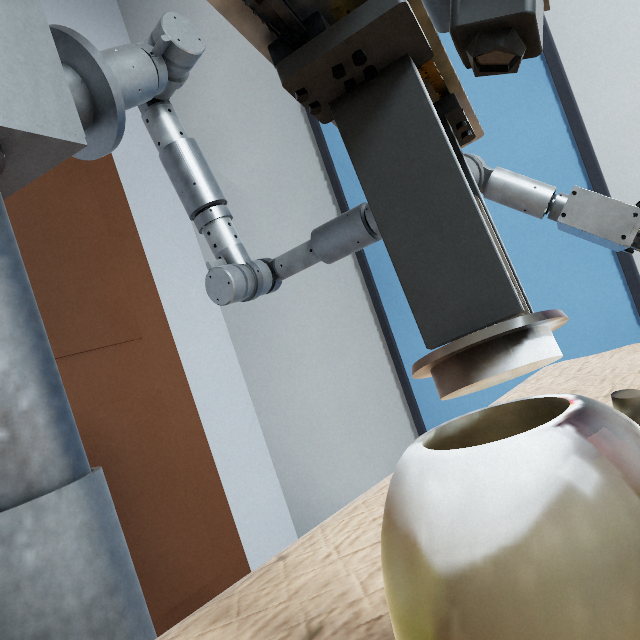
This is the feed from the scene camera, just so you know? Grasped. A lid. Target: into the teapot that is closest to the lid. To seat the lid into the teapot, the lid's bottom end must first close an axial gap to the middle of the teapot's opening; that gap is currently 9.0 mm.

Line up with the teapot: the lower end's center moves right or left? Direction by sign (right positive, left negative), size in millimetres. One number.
-5.6

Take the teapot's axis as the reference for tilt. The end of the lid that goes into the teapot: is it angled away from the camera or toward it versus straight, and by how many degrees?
Toward the camera, 13°

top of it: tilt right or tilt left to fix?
right

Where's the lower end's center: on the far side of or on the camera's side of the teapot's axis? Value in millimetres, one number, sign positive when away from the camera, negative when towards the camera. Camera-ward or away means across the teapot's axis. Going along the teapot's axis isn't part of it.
9.1

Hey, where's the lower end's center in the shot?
[500, 378]

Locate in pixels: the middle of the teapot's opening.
[493, 422]

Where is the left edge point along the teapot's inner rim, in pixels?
[421, 442]

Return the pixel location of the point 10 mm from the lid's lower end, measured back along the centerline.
[486, 345]

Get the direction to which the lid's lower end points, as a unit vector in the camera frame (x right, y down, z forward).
[0.31, 0.91, -0.27]

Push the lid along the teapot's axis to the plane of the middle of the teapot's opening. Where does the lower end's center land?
[511, 409]
